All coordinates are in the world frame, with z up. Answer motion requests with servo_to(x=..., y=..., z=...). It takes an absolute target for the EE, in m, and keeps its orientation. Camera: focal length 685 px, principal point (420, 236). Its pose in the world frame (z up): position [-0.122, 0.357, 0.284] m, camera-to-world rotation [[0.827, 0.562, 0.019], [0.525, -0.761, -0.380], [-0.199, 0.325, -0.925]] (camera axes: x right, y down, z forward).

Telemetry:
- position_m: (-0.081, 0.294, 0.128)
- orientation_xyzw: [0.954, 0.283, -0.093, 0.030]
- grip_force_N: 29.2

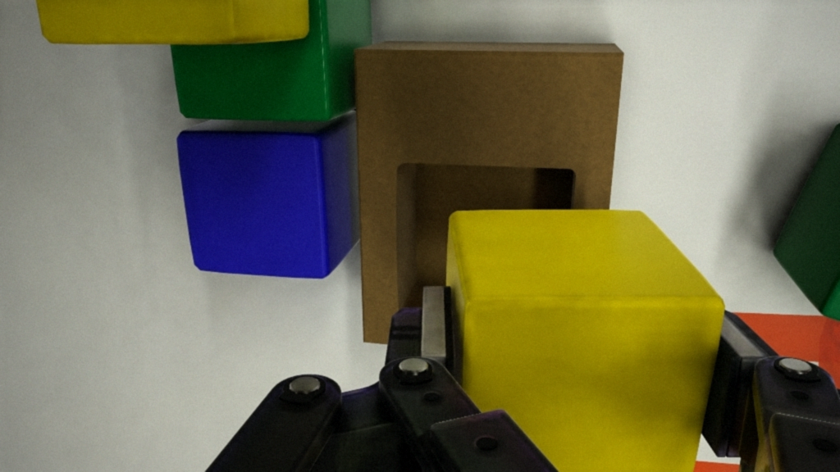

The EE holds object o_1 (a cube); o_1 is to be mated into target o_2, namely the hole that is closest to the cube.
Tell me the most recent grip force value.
29.2 N
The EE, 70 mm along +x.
servo_to(x=-0.011, y=0.294, z=0.128)
